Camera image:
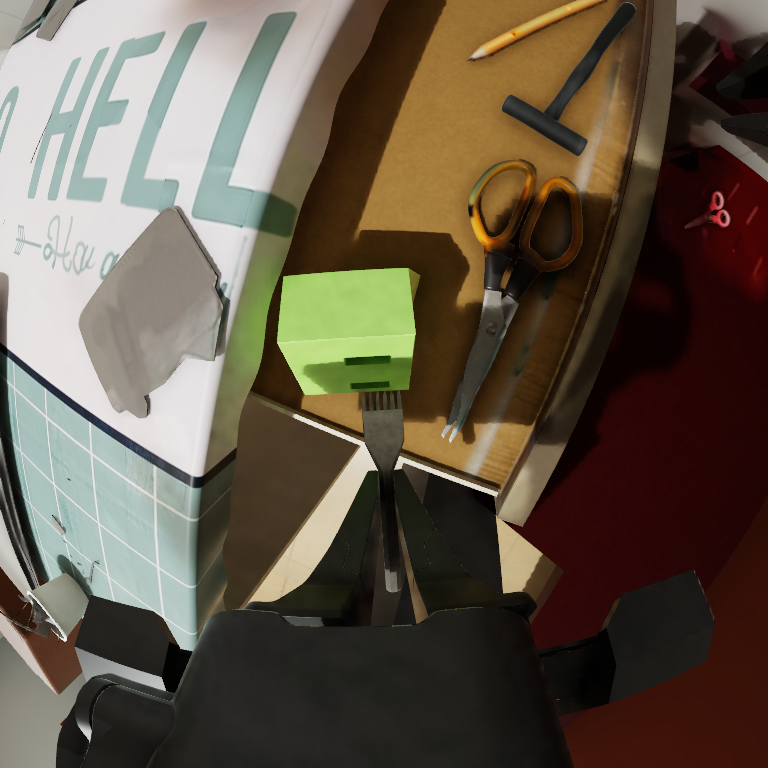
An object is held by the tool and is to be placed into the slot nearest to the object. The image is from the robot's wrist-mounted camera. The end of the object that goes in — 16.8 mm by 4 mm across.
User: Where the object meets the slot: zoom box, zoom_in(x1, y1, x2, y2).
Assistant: zoom_in(270, 300, 500, 530)
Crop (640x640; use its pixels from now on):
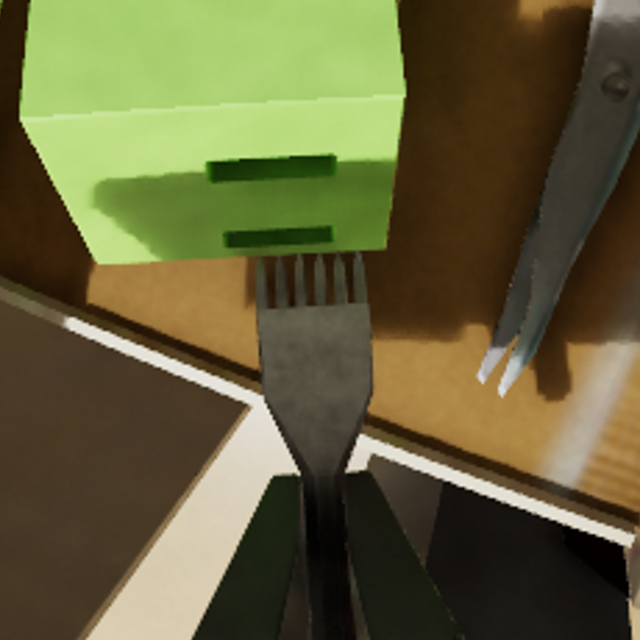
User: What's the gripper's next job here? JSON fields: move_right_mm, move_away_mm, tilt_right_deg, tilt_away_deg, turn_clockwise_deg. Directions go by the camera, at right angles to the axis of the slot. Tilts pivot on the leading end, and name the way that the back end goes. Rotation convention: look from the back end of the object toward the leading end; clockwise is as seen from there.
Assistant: {"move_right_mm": -5.0, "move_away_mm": 0.6, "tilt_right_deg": -1, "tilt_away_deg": -18, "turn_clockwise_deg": -3}
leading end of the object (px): (308, 252)
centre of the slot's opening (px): (271, 168)
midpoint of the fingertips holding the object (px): (319, 493)
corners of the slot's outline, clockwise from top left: (203, 161), (337, 153), (337, 175), (208, 183)
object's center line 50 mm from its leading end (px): (329, 583)
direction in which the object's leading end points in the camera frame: [-0.06, -0.99, 0.08]
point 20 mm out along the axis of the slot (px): (276, 289)
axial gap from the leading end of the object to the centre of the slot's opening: 14.6 mm
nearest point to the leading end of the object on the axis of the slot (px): (275, 256)
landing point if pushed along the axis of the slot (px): (303, 165)
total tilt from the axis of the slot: 18.2°
